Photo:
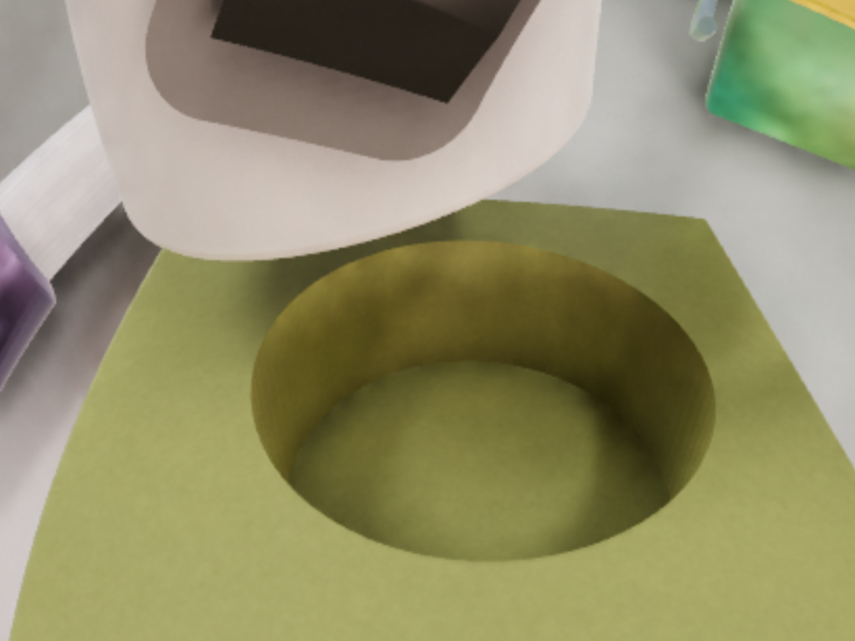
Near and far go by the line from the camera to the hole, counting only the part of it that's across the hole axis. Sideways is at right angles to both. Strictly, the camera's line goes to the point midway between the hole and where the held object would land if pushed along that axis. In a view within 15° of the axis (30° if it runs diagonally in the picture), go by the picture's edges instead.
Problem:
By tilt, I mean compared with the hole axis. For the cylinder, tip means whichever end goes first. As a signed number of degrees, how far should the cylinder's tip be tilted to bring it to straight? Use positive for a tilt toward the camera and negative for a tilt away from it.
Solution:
+6.8°

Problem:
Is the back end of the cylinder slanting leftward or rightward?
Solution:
It slants leftward.

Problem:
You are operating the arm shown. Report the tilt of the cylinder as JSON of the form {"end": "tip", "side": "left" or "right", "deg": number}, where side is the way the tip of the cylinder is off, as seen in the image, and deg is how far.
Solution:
{"end": "tip", "side": "right", "deg": 10.3}

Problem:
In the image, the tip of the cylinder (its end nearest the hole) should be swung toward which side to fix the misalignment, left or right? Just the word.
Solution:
left

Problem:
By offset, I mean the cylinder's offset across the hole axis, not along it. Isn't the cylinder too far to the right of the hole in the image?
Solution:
No

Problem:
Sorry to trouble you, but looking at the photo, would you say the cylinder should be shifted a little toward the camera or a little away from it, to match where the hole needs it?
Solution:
toward

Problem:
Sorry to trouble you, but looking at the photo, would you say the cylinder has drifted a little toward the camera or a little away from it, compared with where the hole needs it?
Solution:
away

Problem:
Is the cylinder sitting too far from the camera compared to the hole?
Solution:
Yes
